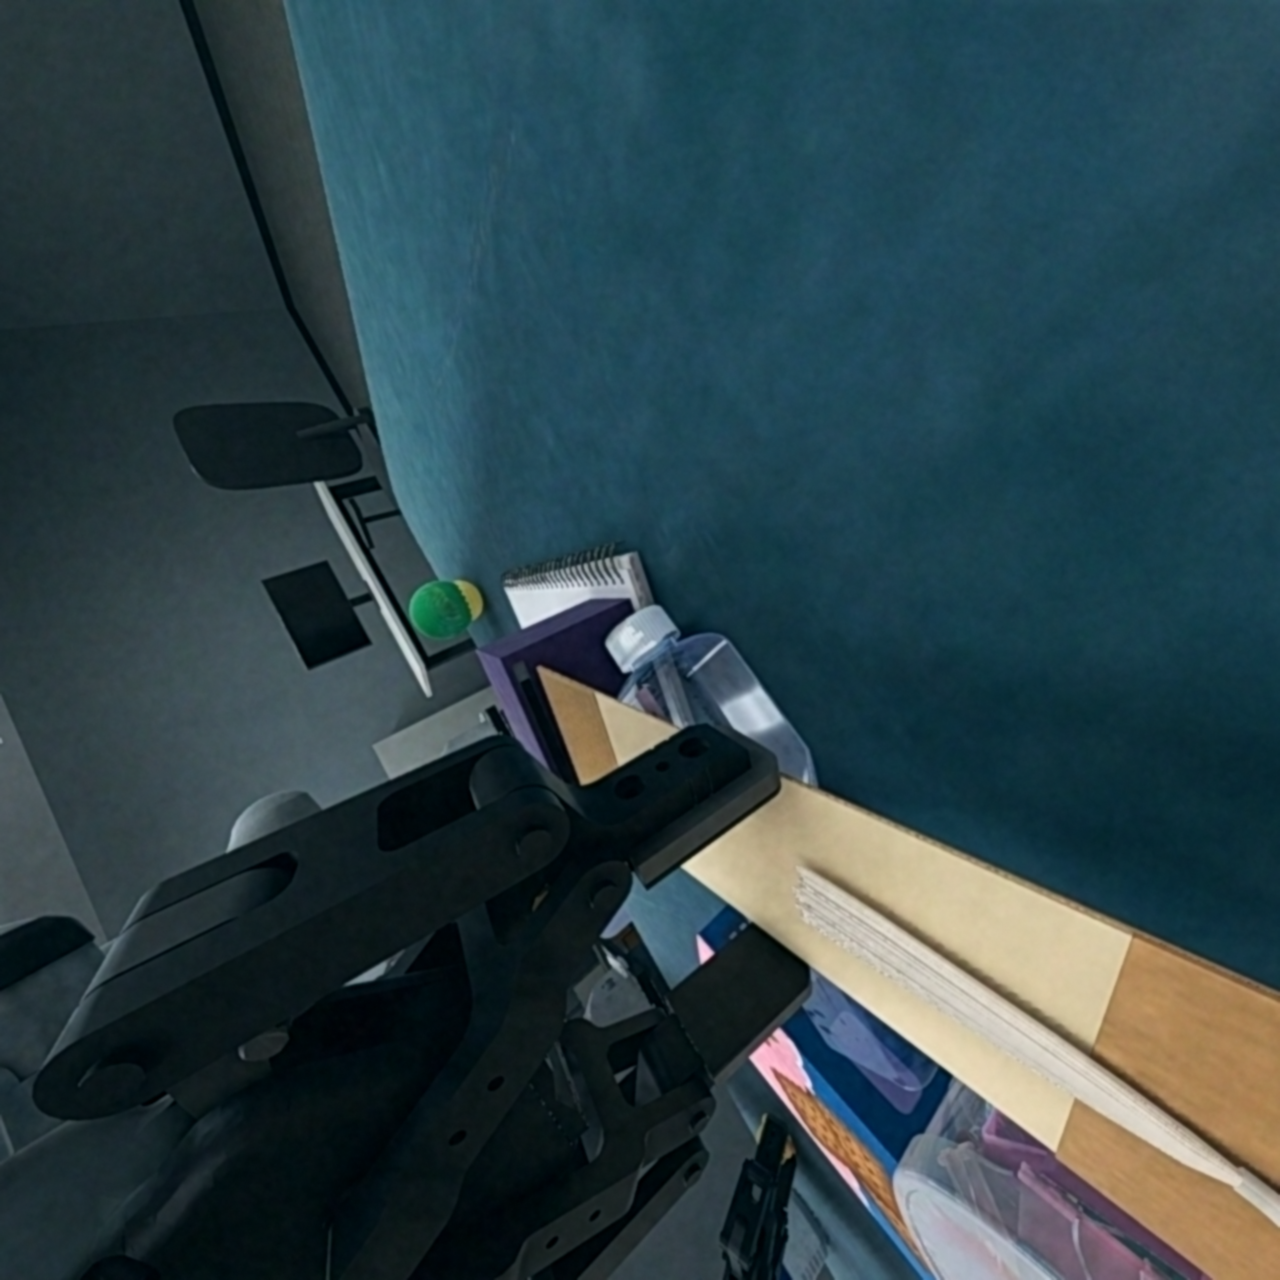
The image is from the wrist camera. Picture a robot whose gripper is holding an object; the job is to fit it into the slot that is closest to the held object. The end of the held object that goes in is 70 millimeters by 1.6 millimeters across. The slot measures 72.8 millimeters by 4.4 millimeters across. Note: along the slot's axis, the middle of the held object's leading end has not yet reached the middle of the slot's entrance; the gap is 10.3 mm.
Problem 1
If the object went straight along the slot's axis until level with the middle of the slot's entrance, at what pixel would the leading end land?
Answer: (554, 728)

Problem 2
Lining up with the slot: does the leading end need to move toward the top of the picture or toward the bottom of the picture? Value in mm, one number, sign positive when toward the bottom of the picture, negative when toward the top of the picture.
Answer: +10

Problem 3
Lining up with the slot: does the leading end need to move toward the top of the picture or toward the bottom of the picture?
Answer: Down

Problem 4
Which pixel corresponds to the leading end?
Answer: (563, 733)

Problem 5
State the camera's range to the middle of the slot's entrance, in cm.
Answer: 22.1 cm

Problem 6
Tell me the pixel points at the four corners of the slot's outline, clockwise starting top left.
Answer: (519, 682), (529, 677), (586, 810), (578, 816)

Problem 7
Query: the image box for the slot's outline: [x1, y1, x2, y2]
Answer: [519, 677, 586, 816]

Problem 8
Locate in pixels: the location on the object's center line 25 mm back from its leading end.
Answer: (595, 754)

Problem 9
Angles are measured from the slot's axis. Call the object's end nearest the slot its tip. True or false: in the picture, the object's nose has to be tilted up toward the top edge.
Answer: False

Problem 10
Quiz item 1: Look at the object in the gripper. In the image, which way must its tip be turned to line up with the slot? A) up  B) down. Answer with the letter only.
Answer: B

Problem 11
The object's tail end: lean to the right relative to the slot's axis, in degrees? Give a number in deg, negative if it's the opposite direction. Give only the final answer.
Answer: +8

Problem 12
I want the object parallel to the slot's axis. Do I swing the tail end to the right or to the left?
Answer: Left

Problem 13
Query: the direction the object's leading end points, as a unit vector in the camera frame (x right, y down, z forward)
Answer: [-0.64, -0.18, 0.75]

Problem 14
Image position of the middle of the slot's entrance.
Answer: (554, 749)

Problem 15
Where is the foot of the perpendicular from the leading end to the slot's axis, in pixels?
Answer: (563, 756)
